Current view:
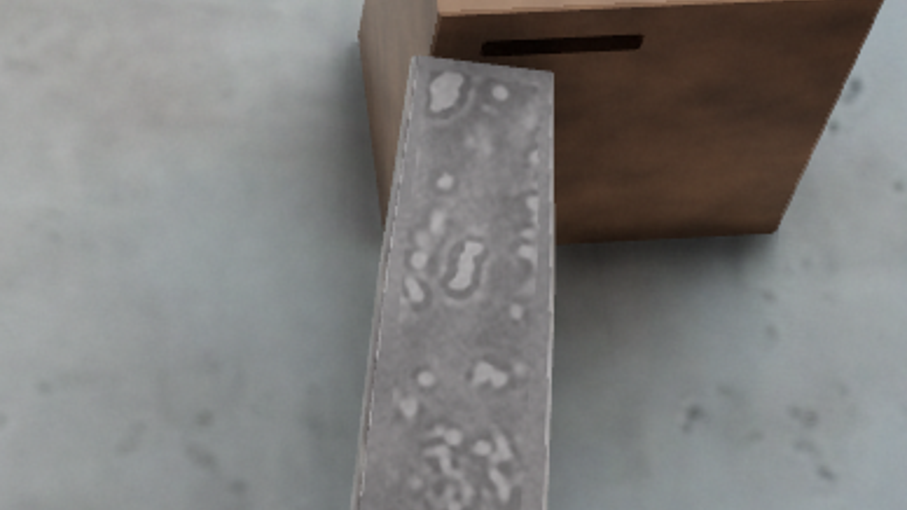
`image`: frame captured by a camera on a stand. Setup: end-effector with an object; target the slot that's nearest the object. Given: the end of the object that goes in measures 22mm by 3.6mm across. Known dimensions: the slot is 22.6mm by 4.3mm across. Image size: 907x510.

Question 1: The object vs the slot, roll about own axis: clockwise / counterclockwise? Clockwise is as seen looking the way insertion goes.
Clockwise
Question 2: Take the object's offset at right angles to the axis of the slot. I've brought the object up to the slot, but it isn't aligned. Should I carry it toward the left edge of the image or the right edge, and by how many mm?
The right edge, 11.1 mm
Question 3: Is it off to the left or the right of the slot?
left
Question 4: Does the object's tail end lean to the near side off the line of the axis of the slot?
No
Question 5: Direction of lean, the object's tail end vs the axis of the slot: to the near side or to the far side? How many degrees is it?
Far side, 13°
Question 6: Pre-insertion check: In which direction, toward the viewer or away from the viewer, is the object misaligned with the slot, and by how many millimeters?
Toward the viewer, 3.8 mm
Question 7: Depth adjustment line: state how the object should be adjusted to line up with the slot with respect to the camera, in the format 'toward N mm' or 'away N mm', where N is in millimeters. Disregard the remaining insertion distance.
away 3.8 mm
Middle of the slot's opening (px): [562, 45]
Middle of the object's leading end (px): [482, 66]
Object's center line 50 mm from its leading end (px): [456, 429]
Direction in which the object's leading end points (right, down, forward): [0.09, -0.96, 0.25]
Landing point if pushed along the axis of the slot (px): [479, 44]
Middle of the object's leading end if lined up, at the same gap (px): [565, 66]
